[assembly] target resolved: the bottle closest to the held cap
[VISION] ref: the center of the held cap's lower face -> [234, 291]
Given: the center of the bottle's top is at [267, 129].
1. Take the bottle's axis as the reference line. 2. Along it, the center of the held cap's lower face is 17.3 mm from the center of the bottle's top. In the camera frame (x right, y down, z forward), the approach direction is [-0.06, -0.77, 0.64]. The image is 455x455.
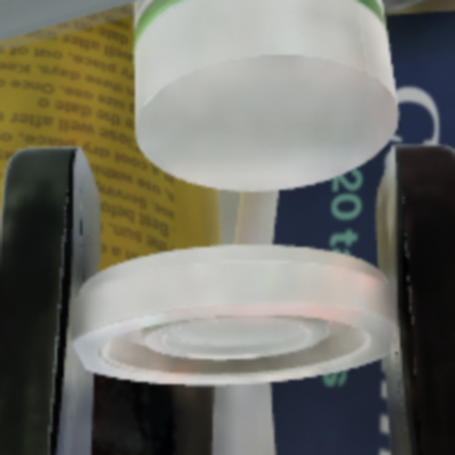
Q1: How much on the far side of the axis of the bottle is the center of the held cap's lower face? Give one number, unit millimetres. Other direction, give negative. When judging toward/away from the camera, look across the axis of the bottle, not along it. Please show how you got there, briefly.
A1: Leading end at [234, 291], bottle at [267, 129]
Gap along the axis ≈ 17.3 mm
Pushed straight on, it lands at [227, 142]
Its miss has a component of 9.8 px to the far side
Scale that way ≈ 4.66 px/mm
Offset = 9.8 / 4.66 = 2.1 mm
So: 2.1
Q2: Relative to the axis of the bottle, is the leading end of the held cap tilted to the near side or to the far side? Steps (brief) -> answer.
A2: If it were straight, the held cap would be seen about 66° from end-on
It's seen about 75° from end-on
Its rear end leans 75 - 66 = 9° to the far side, so its leading end points to the near side
So: Near side
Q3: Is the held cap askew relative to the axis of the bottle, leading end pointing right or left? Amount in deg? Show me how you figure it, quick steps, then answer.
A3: Leading end at [234, 291]
10 mm back along its center line: [237, 394]
If it were straight, that would be at [239, 389]
The difference has a component of 2.2 px left
At about 10.31 px/mm, that's 2.2 / 10.31 = 0.2 mm
Its rear end leans asin(0.2 / 10) = 1° that way, so its leading end points right
So: Right, 1 degree
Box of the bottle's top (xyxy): [135, 55, 399, 193]
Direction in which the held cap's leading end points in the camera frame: [-0.04, -0.85, 0.52]
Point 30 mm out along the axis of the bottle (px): [287, 407]
